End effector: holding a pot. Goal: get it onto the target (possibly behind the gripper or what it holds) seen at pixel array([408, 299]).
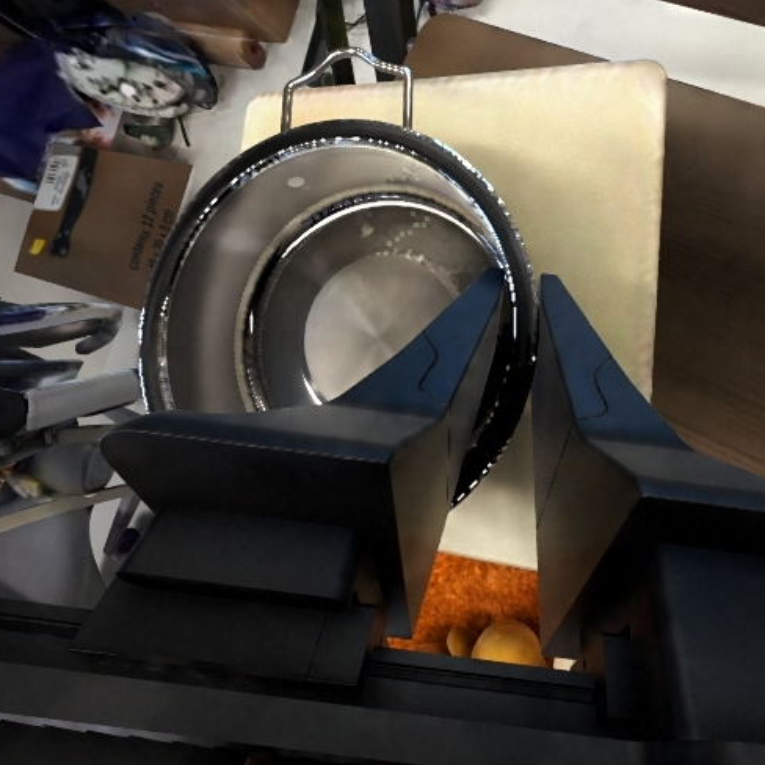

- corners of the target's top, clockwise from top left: (244, 92), (670, 54), (642, 594), (186, 506)
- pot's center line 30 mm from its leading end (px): (320, 327)
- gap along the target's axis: 9.6 mm
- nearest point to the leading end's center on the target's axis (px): (393, 293)
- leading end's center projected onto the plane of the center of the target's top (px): (396, 339)

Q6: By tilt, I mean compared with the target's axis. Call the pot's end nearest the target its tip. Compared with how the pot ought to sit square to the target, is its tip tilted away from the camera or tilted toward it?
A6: Away from the camera

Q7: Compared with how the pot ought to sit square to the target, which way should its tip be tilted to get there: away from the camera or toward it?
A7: Toward it

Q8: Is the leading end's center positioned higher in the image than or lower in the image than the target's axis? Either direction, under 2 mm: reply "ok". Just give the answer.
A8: lower
